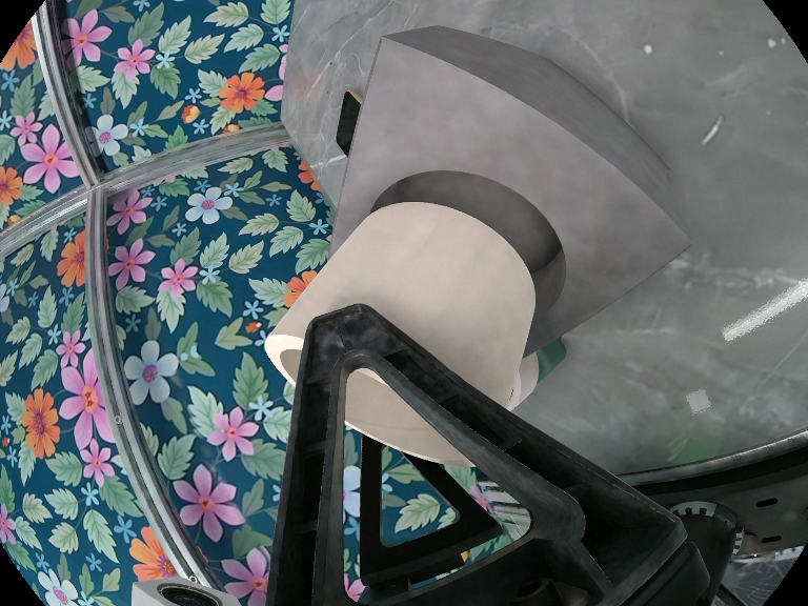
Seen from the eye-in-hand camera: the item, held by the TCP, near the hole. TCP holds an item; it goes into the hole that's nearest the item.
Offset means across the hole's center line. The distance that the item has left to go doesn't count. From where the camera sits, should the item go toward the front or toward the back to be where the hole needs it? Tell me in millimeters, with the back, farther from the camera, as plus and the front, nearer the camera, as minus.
-9.8 mm

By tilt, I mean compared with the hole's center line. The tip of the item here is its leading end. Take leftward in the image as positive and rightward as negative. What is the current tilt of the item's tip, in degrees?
-2°

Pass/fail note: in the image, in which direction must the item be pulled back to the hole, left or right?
Right

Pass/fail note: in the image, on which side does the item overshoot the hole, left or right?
Left

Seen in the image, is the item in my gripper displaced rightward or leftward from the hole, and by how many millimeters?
Leftward, 4.8 mm
